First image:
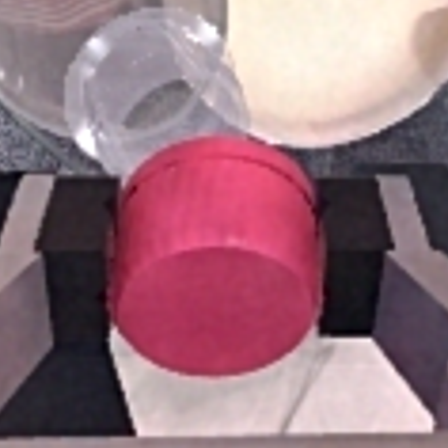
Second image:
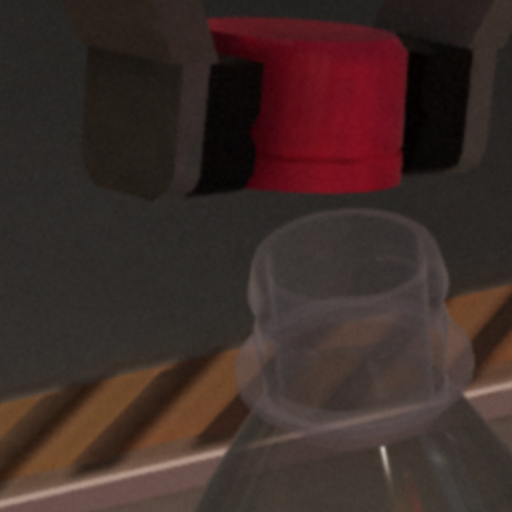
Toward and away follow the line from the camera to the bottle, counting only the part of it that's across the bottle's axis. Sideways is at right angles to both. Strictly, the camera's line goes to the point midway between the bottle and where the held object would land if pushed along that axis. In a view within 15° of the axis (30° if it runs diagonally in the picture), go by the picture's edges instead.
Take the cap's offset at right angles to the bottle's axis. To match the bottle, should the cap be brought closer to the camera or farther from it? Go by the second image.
Closer
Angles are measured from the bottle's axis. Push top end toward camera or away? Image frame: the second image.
toward
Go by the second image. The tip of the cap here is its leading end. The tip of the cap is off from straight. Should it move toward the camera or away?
away
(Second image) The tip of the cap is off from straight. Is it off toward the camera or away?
toward
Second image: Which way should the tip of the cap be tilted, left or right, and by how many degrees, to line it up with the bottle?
Right, 9 degrees
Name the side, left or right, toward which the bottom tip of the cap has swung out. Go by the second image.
left
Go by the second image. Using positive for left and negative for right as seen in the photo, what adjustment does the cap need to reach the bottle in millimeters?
-7.1 mm
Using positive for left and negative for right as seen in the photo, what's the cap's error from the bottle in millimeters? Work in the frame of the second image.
+7.1 mm
